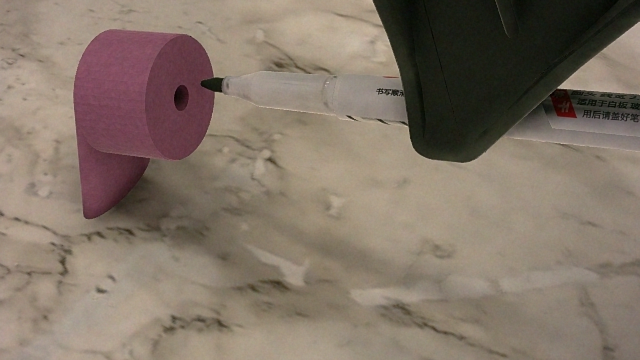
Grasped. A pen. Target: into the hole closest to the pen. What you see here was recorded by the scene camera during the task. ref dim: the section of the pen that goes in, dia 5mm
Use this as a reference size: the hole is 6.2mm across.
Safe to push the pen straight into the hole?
No. Shift the pen 4 mm down in the image and 2 mm away from the camera. Then guide it straight in.
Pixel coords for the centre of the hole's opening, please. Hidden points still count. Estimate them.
[181, 97]
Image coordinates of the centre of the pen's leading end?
[200, 83]
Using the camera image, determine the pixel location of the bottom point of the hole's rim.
[180, 111]
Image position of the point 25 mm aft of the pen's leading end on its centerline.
[296, 91]
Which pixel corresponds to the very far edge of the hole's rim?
[188, 98]
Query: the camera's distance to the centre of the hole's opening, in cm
28.2 cm
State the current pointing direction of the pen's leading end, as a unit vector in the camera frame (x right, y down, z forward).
[-0.89, -0.11, 0.45]
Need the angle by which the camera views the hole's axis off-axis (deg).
57
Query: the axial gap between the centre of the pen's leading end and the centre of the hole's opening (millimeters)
6
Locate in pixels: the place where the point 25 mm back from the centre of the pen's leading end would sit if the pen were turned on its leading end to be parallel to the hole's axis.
[296, 92]
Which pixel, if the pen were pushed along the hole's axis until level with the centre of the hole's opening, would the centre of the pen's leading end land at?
[178, 81]
